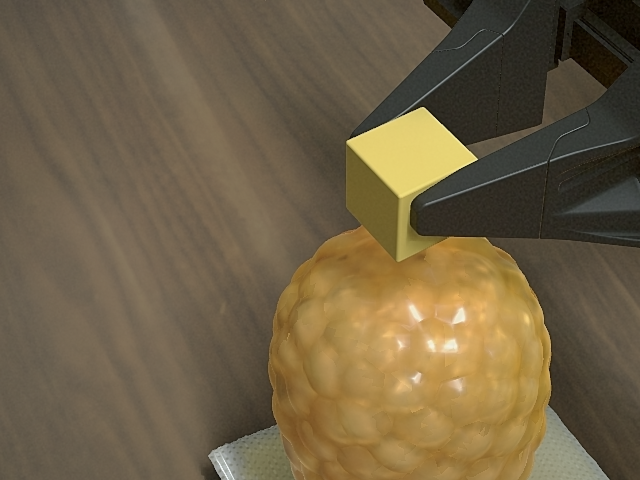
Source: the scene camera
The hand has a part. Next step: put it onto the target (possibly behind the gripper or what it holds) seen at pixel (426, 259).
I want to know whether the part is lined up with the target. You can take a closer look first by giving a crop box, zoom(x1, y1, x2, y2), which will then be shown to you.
zoom(310, 130, 570, 390)
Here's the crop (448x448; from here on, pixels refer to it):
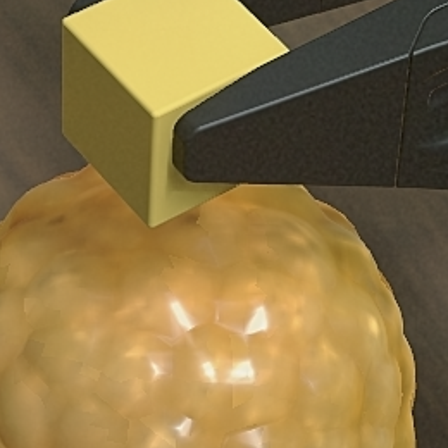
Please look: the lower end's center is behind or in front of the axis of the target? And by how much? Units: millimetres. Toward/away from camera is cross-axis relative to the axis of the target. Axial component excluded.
in front, 4.7 mm
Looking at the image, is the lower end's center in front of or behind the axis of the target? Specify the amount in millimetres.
in front, 4.7 mm
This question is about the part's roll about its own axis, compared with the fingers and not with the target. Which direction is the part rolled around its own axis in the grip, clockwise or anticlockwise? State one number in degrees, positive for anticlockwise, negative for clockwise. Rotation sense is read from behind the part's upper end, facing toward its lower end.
+1
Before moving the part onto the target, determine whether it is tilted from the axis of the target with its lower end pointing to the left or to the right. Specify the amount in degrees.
left, 1°
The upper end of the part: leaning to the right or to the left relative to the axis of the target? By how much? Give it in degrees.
right, 1°
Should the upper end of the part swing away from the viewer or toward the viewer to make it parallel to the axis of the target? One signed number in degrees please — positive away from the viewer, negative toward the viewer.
-1
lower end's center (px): (170, 150)
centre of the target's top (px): (200, 223)
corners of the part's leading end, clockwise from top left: (60, 133), (189, 73), (282, 166), (149, 231)
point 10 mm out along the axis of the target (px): (202, 181)
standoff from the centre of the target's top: 22.2 mm
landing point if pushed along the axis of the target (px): (168, 244)
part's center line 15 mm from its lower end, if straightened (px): (172, 82)
